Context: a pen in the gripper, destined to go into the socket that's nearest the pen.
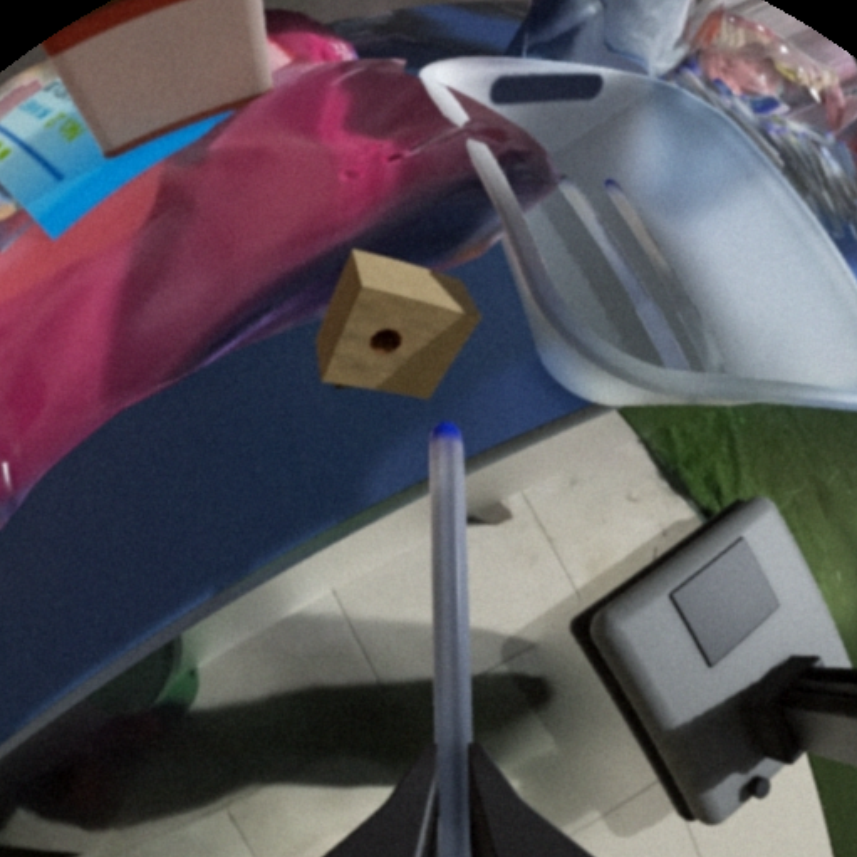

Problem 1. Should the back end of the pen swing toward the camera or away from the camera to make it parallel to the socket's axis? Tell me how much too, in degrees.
Toward, 13 degrees
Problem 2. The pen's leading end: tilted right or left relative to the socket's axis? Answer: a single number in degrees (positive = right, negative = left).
14
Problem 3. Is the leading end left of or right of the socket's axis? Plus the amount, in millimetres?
Right, 8.9 mm
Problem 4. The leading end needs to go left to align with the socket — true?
Yes
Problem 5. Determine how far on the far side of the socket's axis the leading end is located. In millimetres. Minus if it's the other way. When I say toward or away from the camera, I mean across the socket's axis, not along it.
7.1
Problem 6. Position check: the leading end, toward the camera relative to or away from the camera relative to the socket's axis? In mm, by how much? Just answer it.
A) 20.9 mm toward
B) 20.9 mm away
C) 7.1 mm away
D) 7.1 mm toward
C
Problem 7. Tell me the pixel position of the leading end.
(445, 426)
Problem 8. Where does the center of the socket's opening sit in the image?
(385, 341)
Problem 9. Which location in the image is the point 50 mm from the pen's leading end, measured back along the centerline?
(450, 611)
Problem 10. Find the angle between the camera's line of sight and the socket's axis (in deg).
37 degrees
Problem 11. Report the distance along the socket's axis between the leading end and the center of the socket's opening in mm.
35.3 mm
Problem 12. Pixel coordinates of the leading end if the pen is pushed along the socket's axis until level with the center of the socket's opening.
(419, 349)
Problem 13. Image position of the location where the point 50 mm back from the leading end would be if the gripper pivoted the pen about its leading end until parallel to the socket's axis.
(497, 592)
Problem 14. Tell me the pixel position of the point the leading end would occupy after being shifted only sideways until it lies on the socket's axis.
(407, 419)
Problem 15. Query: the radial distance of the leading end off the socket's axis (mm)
11.4 mm
